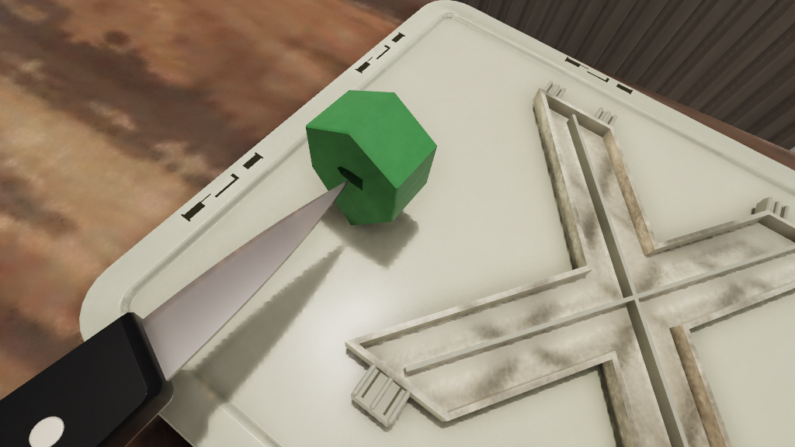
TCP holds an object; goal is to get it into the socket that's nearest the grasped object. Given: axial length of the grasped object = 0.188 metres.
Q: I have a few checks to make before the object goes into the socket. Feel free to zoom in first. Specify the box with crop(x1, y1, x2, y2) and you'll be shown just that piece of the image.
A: crop(270, 150, 380, 260)
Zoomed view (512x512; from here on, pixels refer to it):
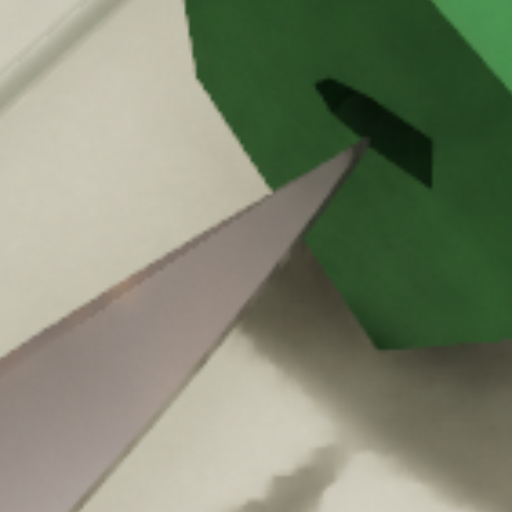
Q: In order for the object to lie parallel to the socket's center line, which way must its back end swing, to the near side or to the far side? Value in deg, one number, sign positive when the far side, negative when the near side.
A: 3
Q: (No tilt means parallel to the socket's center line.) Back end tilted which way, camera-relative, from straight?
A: Toward the camera.
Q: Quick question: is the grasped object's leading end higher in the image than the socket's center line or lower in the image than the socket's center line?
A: Lower
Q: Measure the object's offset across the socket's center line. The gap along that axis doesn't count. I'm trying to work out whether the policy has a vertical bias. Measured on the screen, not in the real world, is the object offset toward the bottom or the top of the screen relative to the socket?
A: Bottom
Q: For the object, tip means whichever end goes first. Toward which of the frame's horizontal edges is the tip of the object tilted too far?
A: Toward the bottom edge
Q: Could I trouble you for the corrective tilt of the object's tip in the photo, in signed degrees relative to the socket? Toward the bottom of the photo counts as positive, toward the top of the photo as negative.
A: -3°
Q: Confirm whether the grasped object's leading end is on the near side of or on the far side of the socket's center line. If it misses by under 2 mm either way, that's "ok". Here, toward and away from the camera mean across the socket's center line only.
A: ok
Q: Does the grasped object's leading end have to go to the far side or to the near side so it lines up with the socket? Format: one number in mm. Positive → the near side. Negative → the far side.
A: 0.8
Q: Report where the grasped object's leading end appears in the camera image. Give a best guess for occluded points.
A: (367, 142)
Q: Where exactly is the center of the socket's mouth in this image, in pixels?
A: (372, 124)
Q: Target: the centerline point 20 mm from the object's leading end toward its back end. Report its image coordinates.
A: (155, 321)
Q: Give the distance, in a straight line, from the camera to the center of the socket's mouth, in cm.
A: 12.5 cm
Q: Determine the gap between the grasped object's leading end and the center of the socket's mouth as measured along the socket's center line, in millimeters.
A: 0.9
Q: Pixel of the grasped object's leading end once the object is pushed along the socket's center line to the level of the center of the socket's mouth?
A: (375, 134)
